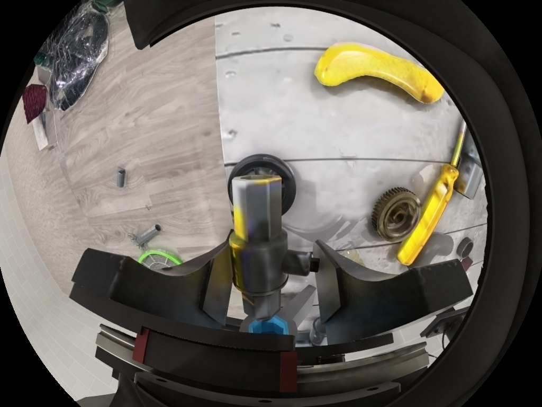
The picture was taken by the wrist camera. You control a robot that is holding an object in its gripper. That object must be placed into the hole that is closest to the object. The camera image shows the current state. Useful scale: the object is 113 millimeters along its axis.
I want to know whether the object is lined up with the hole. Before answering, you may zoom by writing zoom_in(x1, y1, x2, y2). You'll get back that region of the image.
zoom_in(170, 150, 370, 350)
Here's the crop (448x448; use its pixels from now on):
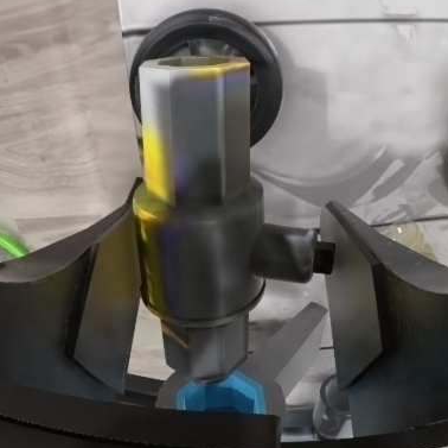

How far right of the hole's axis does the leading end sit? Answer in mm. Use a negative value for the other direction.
-5.0

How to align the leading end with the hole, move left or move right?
Right

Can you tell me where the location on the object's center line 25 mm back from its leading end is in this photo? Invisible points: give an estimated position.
(204, 317)

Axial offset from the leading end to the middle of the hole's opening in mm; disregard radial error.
27.1 mm

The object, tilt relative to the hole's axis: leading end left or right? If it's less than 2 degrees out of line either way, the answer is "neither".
neither

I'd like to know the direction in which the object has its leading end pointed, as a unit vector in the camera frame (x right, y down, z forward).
[0.01, 0.97, 0.23]

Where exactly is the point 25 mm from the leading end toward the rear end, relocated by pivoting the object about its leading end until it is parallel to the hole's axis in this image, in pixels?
(206, 324)

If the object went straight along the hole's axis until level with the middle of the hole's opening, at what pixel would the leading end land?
(208, 399)

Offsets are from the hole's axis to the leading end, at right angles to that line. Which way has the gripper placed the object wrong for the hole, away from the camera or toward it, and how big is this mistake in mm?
Away from the camera, 3.2 mm.

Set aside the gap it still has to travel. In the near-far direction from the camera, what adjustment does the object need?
Move it nearer the camera.

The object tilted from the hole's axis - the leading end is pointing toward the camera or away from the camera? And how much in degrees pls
9 degrees toward

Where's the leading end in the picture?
(207, 364)

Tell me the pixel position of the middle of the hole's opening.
(220, 405)
